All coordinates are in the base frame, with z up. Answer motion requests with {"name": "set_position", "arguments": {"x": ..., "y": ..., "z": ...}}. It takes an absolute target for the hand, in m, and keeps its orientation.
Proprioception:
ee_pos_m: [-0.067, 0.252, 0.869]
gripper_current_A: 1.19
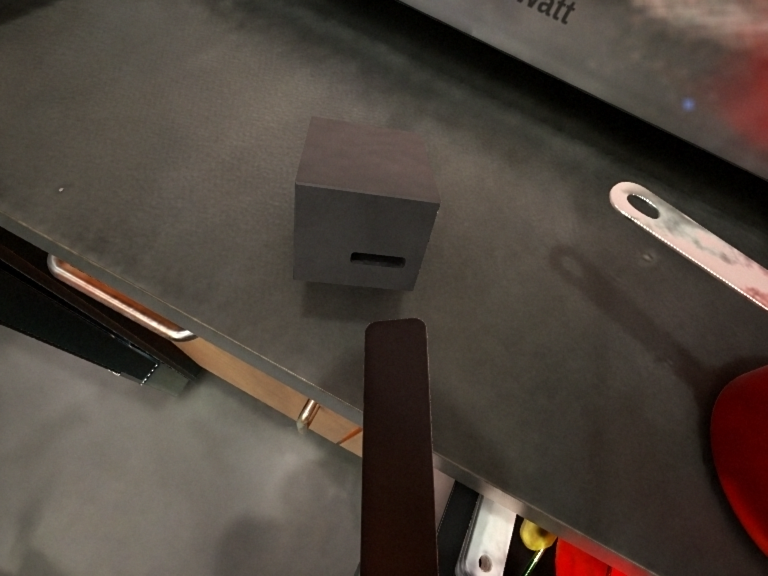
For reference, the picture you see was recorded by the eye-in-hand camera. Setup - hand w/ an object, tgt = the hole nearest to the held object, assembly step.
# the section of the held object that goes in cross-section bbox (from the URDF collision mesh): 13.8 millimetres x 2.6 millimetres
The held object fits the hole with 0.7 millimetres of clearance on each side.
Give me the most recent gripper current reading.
1.19 A

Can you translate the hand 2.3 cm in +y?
{"name": "set_position", "arguments": {"x": -0.067, "y": 0.275, "z": 0.869}}
